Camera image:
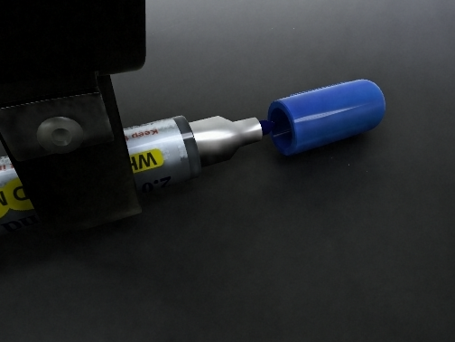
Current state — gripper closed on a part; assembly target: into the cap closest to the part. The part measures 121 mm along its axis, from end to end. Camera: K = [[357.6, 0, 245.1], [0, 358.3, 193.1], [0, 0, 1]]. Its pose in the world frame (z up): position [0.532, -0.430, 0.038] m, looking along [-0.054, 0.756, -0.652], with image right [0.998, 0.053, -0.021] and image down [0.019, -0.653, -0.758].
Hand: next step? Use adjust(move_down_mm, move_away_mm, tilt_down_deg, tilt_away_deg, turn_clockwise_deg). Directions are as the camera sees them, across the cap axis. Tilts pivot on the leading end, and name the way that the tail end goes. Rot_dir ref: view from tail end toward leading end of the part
adjust(1.8, 0.9, 1, 0, 0)
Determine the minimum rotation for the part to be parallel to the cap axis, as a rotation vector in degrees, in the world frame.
[0, 0, 0]
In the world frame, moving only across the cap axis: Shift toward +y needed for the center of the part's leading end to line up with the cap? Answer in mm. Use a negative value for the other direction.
0
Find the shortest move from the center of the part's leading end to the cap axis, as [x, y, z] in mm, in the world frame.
[0.1, -0.2, -2.0]
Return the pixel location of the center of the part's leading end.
[275, 124]
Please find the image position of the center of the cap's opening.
[280, 128]
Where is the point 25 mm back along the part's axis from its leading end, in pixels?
[198, 144]
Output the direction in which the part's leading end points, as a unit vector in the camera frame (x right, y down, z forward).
[0.90, -0.29, 0.32]
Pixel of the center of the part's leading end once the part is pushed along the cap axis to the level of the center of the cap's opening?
[280, 122]
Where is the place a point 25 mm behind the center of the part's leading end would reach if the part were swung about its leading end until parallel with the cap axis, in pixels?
[198, 145]
